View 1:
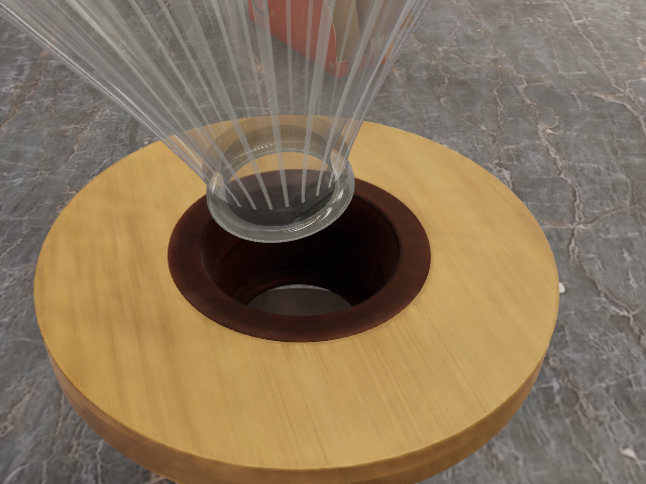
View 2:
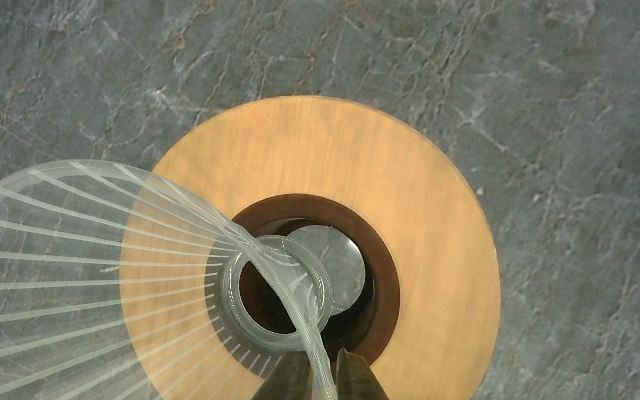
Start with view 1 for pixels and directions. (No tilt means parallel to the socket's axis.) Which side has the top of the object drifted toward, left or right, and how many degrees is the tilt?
Left, 8°
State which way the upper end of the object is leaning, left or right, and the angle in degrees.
Left, 8 degrees
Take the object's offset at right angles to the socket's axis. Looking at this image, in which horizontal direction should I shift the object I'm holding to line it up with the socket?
To the right.
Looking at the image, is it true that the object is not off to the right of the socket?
Yes
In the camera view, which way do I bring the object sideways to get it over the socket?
To the right
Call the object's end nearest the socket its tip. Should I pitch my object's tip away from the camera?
No.
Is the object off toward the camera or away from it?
away
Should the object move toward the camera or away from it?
toward
